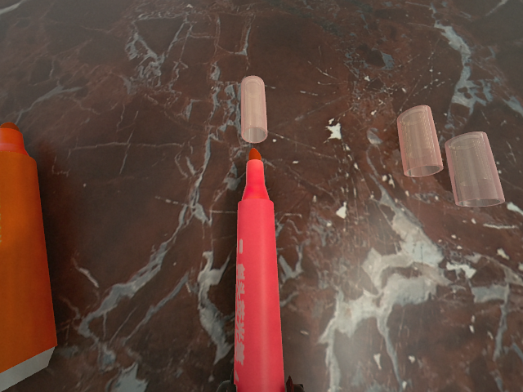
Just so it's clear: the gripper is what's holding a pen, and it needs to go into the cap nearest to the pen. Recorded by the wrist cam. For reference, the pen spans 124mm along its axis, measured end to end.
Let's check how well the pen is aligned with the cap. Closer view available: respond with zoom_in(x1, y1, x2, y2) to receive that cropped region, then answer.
zoom_in(180, 60, 340, 220)
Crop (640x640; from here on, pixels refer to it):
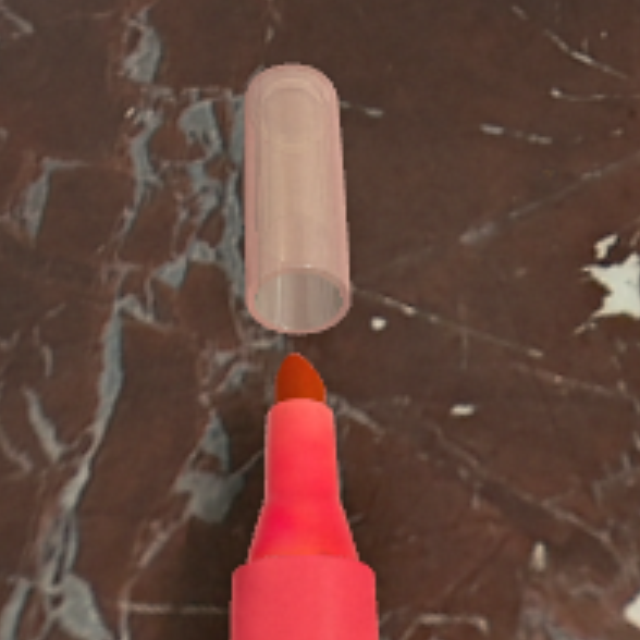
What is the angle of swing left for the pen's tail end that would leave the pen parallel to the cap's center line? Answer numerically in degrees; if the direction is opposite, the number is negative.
-1
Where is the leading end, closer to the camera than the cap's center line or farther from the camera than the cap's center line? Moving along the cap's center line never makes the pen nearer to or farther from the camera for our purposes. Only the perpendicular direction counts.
closer
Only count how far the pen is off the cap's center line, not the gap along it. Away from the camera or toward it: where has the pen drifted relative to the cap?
Toward it
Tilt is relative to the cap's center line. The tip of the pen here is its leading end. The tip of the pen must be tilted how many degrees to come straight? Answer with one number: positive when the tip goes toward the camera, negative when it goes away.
+3°
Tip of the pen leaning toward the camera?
No
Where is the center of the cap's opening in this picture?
x=298, y=303
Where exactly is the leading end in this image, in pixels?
x=299, y=365
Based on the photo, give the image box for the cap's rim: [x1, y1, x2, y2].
[257, 274, 339, 328]
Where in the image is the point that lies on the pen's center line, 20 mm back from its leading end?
x=302, y=521
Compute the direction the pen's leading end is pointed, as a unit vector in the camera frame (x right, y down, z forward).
[-0.03, -0.94, 0.35]
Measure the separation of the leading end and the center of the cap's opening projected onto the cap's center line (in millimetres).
15
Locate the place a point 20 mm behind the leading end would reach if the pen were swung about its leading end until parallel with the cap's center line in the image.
x=304, y=524
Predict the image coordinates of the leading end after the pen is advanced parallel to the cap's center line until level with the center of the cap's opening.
x=295, y=260
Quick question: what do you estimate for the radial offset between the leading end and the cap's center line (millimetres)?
8
